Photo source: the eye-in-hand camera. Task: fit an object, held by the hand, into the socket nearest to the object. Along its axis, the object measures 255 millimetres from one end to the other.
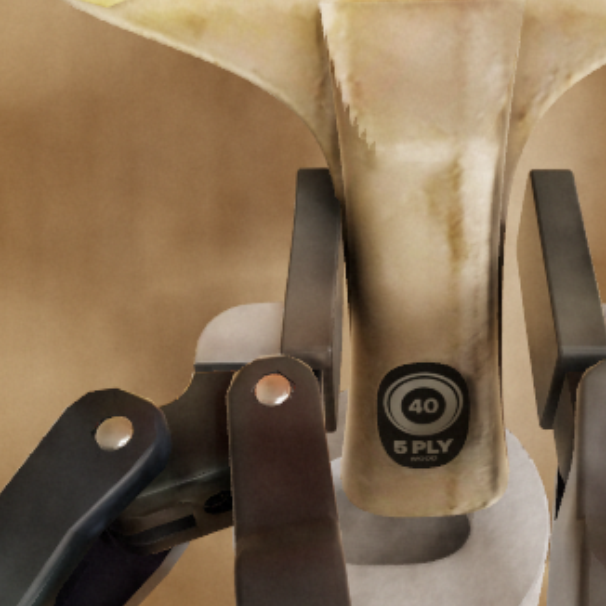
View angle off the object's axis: 39°
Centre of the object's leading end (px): (424, 469)
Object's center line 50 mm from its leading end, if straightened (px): (428, 292)
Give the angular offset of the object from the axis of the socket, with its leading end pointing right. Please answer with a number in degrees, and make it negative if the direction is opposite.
-1
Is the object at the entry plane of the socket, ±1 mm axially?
No
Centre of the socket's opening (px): (391, 507)
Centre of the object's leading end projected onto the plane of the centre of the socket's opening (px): (424, 510)
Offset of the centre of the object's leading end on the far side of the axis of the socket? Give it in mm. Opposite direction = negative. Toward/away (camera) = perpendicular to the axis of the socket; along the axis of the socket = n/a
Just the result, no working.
-0.6
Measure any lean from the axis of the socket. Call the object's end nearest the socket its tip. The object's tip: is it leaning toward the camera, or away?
toward
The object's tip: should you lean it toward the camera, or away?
away
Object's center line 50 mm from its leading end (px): (430, 274)
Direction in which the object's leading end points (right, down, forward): [-0.01, 0.83, 0.55]
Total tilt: 5°
